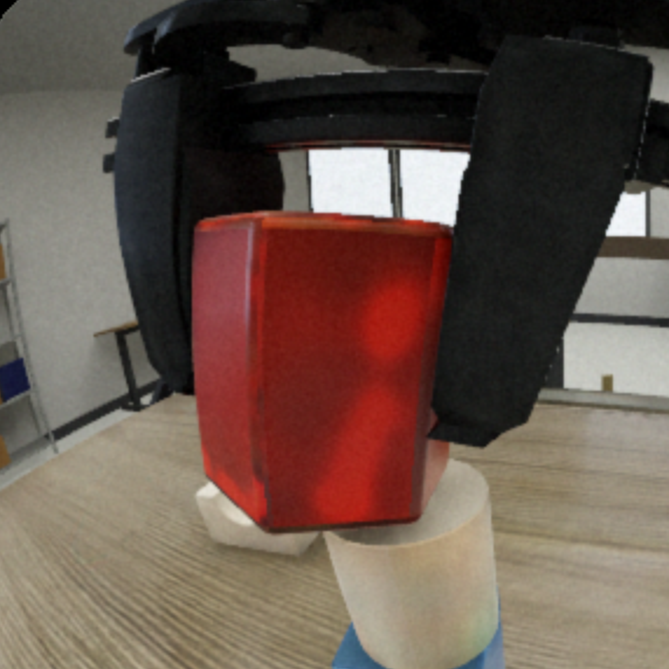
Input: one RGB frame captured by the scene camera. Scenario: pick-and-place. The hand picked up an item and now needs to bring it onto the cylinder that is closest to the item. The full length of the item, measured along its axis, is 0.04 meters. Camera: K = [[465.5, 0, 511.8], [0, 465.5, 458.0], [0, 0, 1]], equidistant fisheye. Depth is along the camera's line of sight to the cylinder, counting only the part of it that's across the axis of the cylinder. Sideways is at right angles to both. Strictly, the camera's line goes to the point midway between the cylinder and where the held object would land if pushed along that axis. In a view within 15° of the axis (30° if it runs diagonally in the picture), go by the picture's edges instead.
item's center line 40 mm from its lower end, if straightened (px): (287,224)

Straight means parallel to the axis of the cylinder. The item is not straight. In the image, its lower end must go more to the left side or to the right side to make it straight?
right
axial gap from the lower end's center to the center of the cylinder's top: 4.3 mm

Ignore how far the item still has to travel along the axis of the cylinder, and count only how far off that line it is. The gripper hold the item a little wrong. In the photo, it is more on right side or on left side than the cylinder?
Left side
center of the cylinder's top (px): (402,493)
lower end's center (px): (328,473)
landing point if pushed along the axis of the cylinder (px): (334,496)
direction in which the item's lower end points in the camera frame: [-0.16, 0.90, 0.41]
